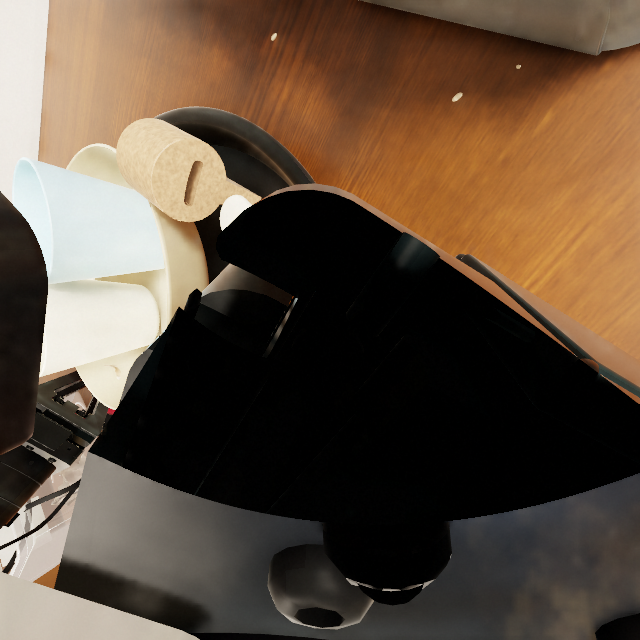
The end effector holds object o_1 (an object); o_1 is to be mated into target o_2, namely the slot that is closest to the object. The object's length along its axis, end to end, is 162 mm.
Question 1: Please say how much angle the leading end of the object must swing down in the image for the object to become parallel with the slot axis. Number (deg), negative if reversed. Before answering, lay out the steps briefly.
Leading end at (223,206)
10 mm back along its center line: (233,216)
If it were straight, that would be at (235,214)
The difference has a component of 2.8 px down in the image
At about 1.99 px/mm, that's 2.8 / 1.99 = 1.4 mm
Its tail end leans asin(1.4 / 10) = 8° that way, so its leading end points up in the image
Answer: +8
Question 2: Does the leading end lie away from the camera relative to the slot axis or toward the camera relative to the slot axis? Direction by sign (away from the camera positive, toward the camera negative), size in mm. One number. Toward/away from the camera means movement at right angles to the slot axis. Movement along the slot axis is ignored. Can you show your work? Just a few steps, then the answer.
Leading end at (223,206), slot at (192,183)
Gap along the axis ≈ 19.1 mm
Pushed straight in, it lands at (203,193)
Its miss has a component of 14.1 px away from the camera
Scale that way ≈ 1.75 px/mm
Offset = 14.1 / 1.75 = 8.1 mm
Answer: +8.1
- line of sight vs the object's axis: 40 degrees
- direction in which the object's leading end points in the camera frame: [-0.64, -0.65, 0.40]
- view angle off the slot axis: 34 degrees
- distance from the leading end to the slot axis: 8.2 mm
